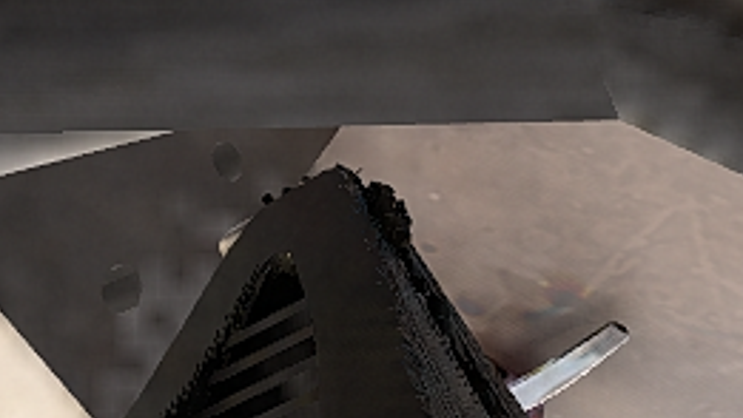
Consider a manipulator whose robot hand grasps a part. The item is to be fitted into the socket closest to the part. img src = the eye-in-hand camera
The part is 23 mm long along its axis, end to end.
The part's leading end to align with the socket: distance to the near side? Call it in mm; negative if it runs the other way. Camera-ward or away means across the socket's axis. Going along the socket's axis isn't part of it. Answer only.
2.1
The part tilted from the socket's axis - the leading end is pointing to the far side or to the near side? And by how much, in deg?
Far side, 1 degree
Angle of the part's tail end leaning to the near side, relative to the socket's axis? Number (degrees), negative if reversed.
1
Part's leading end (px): (228, 247)
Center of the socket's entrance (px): (123, 289)
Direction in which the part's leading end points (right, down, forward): [-0.73, 0.32, 0.60]
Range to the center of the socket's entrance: 19.7 cm
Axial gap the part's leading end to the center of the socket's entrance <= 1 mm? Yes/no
No
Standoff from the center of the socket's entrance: 20.4 mm
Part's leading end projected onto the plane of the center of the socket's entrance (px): (133, 285)
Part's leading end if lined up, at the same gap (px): (218, 251)
